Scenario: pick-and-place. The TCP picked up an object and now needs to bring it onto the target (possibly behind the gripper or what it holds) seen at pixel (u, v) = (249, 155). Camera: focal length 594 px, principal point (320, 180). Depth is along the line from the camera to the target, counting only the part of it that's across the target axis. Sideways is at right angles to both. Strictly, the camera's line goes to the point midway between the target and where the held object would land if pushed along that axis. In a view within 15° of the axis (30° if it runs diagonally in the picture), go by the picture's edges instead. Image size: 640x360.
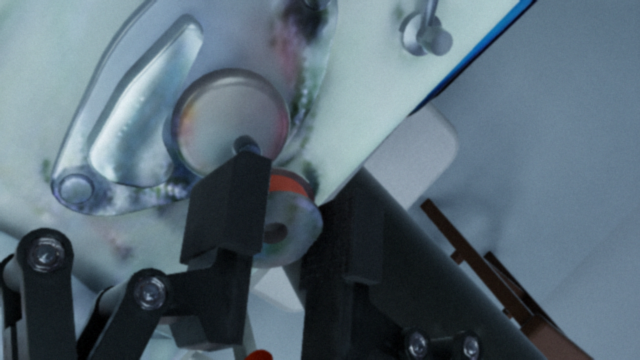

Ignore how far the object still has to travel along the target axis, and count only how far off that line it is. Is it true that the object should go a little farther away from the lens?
No

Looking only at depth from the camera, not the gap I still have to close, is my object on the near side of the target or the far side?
It's on the far side.

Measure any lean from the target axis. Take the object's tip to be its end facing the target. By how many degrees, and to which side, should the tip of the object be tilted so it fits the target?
11° to the left

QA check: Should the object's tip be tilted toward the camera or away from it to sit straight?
The tip should be tilted 7° away from the camera.
